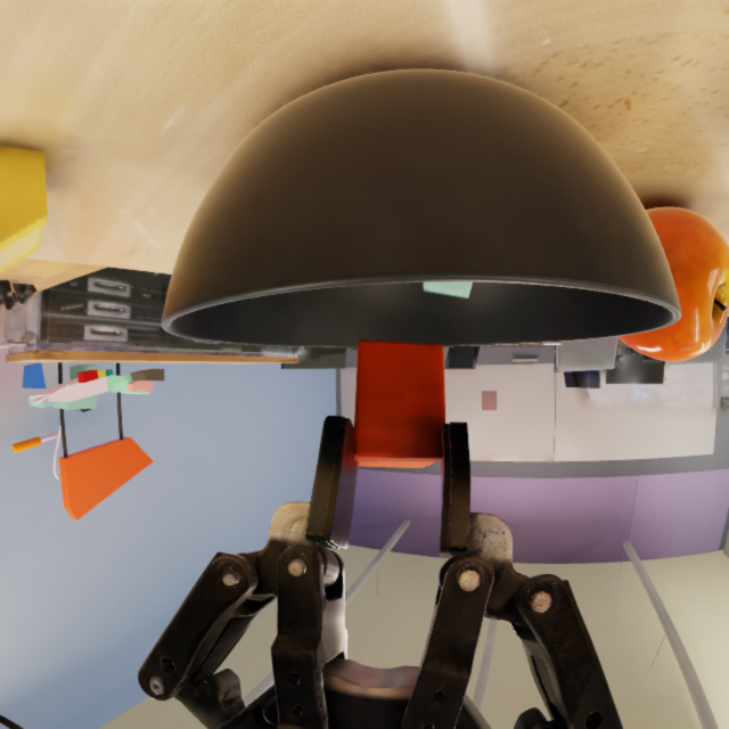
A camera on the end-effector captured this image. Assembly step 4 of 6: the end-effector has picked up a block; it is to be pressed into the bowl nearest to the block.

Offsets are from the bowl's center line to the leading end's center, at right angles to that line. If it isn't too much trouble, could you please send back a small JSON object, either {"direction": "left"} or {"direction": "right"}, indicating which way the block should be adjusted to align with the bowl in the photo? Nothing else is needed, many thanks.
{"direction": "right"}

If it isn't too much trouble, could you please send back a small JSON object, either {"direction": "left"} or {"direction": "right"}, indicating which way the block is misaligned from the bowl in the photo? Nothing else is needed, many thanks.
{"direction": "left"}

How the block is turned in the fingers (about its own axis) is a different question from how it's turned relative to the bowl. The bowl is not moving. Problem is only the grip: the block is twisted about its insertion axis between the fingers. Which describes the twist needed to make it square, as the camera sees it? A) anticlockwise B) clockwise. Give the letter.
A

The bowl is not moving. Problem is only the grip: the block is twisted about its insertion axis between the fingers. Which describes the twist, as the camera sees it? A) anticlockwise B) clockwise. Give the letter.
B

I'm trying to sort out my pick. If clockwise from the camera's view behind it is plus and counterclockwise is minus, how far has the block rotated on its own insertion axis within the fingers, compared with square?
12°

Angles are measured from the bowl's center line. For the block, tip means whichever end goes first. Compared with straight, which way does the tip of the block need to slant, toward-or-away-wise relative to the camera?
Toward the camera

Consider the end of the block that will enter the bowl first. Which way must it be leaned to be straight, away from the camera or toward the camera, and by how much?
Toward the camera, 20°

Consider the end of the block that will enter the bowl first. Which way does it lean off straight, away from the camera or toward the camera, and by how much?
Away from the camera, 20°
